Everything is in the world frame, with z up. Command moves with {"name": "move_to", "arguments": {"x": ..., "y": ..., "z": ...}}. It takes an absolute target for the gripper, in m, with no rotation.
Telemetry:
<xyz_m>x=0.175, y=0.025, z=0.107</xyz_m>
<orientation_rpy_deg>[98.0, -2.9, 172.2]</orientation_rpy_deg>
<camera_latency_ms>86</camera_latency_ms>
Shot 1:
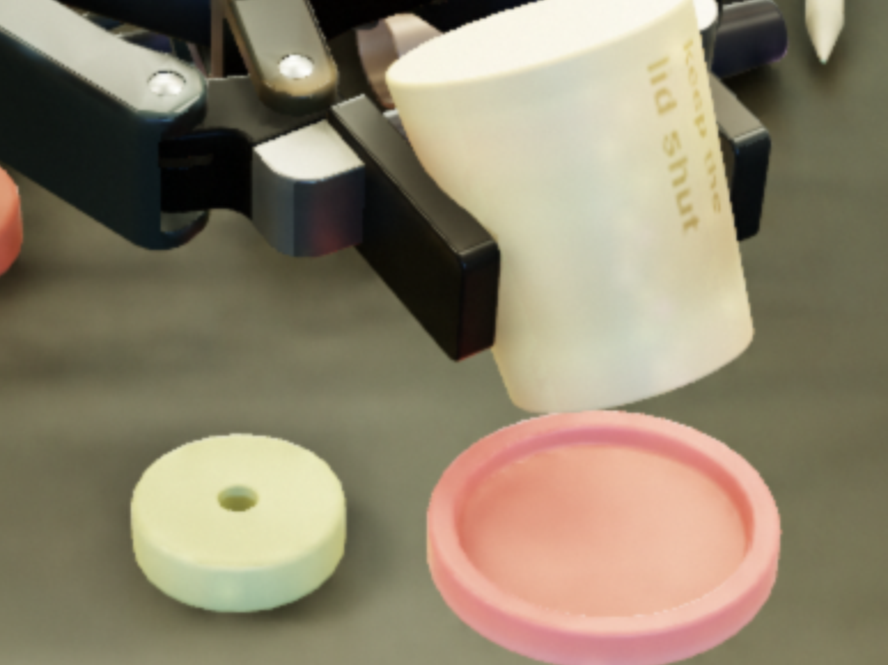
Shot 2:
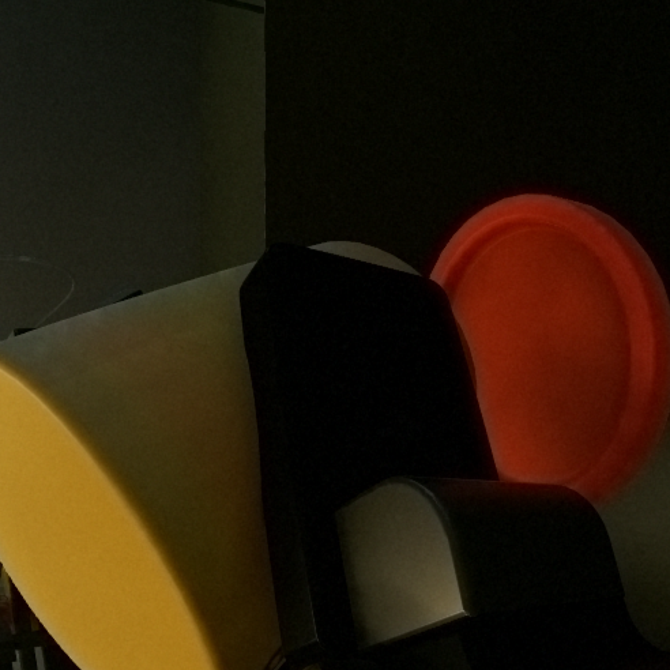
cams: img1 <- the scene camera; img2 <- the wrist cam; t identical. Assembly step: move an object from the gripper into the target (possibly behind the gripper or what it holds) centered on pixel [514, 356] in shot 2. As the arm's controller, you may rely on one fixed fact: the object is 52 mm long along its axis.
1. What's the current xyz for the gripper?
x=0.175, y=0.025, z=0.107
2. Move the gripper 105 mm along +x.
{"name": "move_to", "arguments": {"x": 0.280, "y": 0.025, "z": 0.107}}
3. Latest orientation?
[98.0, -2.9, 172.2]
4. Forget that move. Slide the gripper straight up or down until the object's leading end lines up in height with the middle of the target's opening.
{"name": "move_to", "arguments": {"x": 0.175, "y": 0.025, "z": 0.079}}
